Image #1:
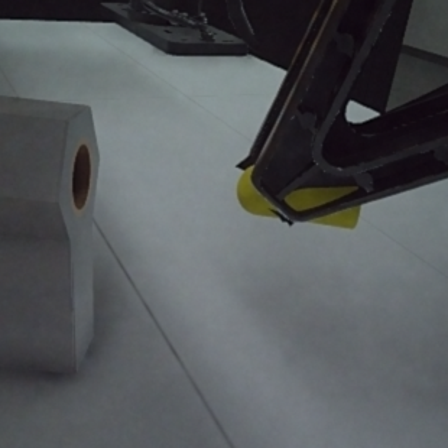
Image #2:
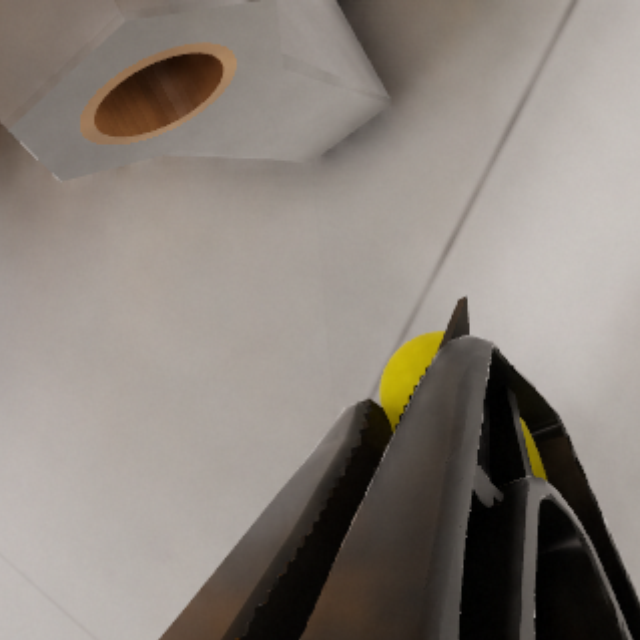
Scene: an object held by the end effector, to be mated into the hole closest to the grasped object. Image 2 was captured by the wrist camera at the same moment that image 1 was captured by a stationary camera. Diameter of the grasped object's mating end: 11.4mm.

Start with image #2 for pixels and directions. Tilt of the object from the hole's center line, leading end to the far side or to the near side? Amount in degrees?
1° to the far side

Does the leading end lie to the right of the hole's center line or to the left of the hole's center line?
right

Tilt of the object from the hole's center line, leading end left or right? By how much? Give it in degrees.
6° right

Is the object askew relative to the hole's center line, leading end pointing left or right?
right

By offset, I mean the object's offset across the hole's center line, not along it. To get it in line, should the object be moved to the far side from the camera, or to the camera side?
To the far side from the camera, 2.2 mm.

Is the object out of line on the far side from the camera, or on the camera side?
On the camera side, 2.2 mm.
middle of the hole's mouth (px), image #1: [81, 177]
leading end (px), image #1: [236, 188]
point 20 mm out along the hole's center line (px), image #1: [188, 189]
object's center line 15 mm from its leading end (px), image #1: [309, 194]
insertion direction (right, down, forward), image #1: [-0.99, -0.11, -0.02]
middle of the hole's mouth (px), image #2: [160, 97]
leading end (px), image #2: [417, 336]
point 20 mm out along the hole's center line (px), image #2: [271, 297]
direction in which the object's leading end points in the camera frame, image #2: [-0.39, -0.92, 0.03]
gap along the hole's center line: 2.92 cm
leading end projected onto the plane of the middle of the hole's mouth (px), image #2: [251, 34]
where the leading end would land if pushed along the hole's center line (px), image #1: [95, 172]

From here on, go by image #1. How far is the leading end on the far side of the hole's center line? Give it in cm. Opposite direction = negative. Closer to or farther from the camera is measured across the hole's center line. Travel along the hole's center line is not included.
0.96

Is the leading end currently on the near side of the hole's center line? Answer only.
no
